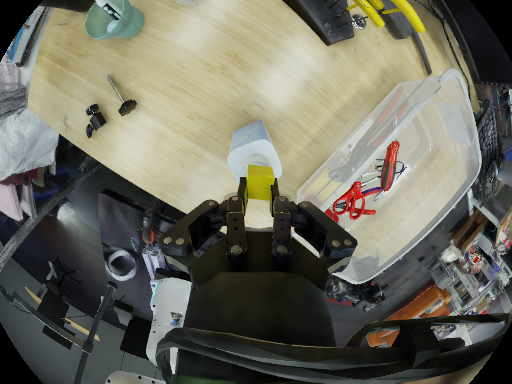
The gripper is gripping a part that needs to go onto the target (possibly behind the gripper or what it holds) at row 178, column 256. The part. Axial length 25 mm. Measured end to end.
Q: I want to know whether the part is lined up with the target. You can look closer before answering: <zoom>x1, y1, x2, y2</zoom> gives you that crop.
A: <zoom>230, 120, 330, 220</zoom>
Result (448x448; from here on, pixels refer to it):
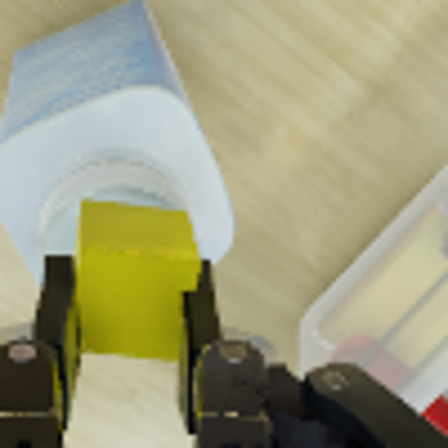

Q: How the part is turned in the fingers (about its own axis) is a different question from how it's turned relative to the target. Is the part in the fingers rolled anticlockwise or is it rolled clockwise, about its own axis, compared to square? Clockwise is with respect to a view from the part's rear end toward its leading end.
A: Clockwise

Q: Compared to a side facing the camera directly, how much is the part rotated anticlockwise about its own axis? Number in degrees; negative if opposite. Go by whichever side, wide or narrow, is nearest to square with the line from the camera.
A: -13.8

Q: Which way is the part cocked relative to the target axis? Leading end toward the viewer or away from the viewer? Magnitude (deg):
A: 0.9° away
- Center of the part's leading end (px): (126, 252)
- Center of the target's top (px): (119, 261)
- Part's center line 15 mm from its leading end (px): (130, 283)
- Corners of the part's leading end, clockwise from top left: (81, 197), (188, 210), (169, 304), (67, 293)
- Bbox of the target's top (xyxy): [37, 186, 200, 330]
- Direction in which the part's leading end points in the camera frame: [-0.03, -0.52, 0.85]
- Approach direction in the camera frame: [-0.04, -0.53, 0.85]
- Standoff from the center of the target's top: 3 mm
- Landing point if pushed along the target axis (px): (126, 246)
